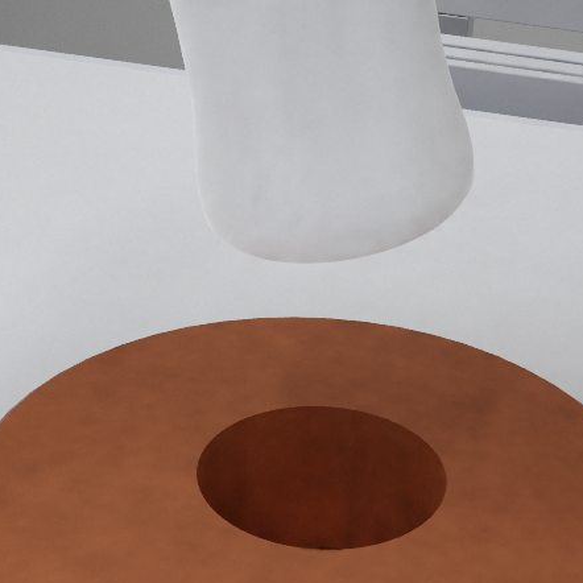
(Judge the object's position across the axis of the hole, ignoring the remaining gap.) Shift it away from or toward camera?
Toward
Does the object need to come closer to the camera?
Yes.
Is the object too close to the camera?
No.
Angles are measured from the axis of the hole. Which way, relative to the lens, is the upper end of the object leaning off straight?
Toward the lens
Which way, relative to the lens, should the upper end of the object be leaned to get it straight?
Away from the lens
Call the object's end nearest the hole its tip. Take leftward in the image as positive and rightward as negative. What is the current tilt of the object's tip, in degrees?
-13°
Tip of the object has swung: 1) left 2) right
2
